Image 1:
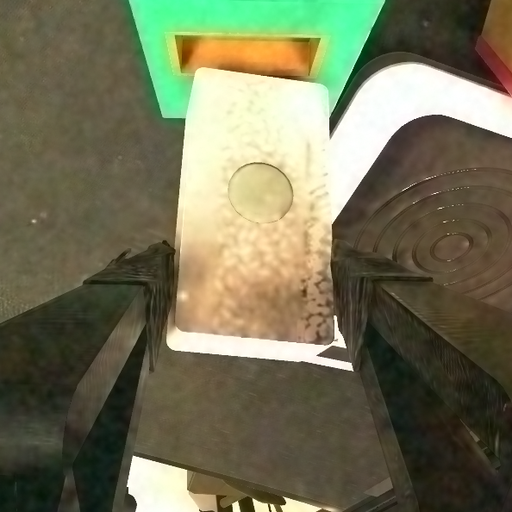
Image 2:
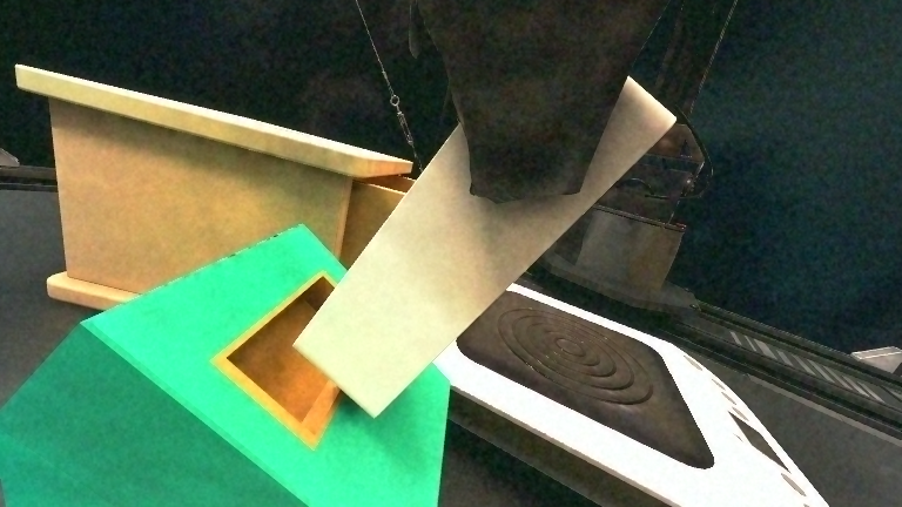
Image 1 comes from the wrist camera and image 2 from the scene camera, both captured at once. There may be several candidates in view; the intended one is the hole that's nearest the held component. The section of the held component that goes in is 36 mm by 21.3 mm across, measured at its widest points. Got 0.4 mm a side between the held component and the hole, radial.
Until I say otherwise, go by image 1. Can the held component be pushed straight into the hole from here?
No. Tilt the held component's tail end 12 deg away from the camera, pivoting on its leading end. Twist it 10 deg counterclockwise, as seen from its tail end. Move the held component 2.6 mm left and 8.7 mm toward the camera. Then slide it straight in.

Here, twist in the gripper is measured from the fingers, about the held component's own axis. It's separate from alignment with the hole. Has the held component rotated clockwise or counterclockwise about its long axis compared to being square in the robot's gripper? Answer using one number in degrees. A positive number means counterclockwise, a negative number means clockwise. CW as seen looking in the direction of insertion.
-9
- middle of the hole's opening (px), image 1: (245, 56)
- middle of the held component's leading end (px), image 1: (254, 98)
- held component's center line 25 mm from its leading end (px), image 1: (251, 177)
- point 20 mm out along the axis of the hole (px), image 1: (243, 127)
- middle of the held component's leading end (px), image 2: (371, 340)
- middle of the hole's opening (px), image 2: (319, 339)
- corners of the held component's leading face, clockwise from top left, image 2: (288, 350), (372, 288), (424, 334), (370, 422)
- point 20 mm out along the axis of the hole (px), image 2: (379, 295)
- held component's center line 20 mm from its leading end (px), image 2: (418, 286)
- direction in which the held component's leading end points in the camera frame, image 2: [-0.63, 0.71, 0.32]
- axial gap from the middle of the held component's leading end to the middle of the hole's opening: 8.1 mm
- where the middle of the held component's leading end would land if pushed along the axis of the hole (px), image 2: (349, 356)
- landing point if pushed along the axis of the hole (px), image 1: (255, 71)
